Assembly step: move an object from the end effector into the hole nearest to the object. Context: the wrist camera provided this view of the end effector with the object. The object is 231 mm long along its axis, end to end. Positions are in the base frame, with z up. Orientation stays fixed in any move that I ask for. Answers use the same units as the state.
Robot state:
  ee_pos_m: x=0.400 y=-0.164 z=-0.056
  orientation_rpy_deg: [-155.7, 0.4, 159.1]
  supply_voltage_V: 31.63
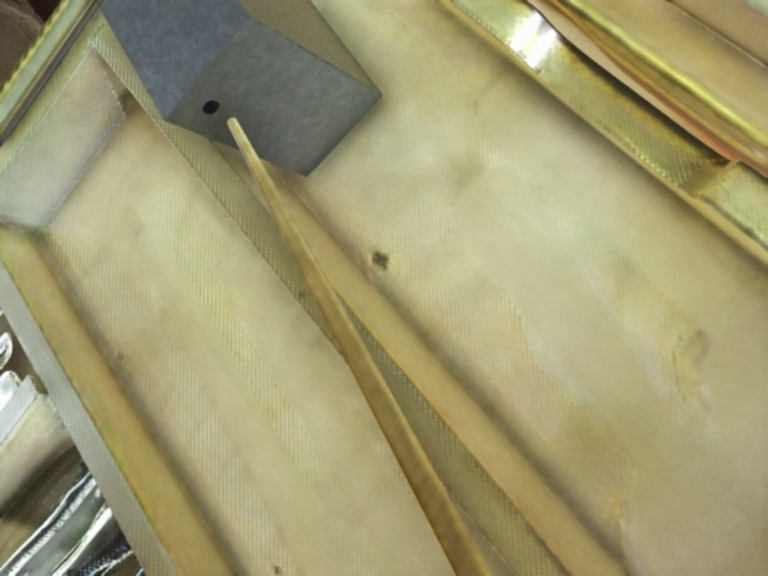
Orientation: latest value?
[-155.7, 0.4, 159.1]
